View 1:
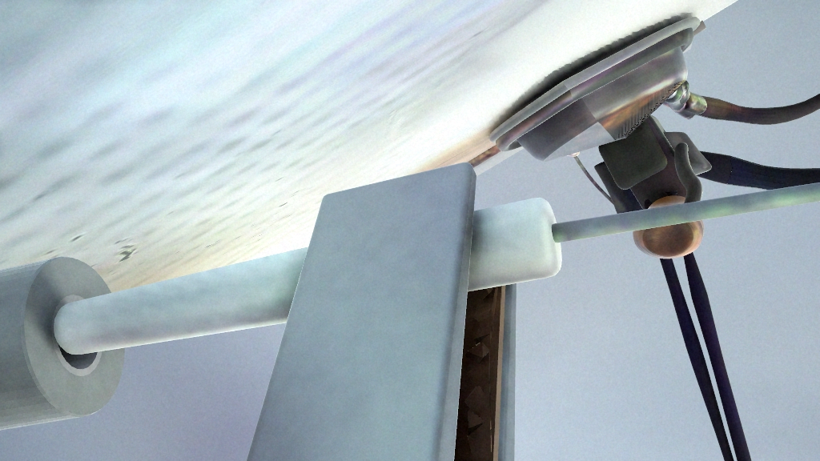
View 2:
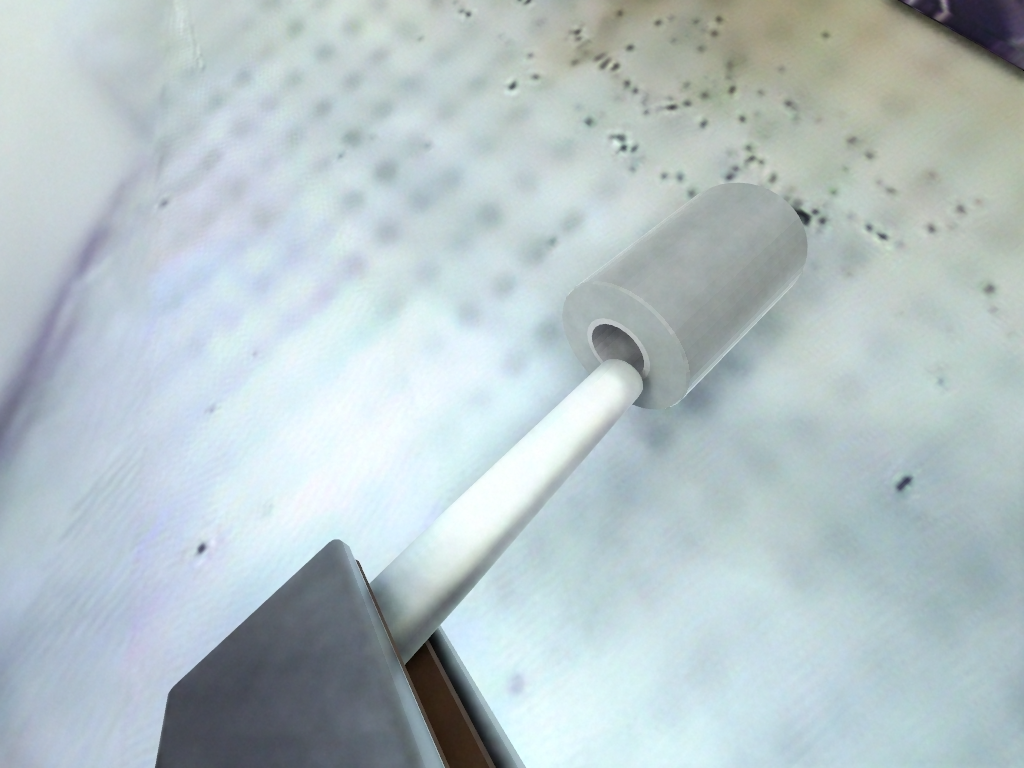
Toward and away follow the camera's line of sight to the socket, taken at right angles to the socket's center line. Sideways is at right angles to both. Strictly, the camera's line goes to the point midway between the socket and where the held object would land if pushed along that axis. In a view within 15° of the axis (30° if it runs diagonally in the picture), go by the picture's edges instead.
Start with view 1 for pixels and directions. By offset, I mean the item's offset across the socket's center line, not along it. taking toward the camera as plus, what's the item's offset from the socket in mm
+5 mm
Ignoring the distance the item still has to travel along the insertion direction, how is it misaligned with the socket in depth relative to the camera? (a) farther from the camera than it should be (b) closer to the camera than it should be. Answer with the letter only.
b
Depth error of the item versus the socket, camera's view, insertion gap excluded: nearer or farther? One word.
nearer
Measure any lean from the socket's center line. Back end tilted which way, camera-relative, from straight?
Toward the camera.
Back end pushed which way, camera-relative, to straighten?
Away from the camera.
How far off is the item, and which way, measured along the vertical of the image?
1 mm toward the top
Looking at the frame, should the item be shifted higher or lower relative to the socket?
Lower
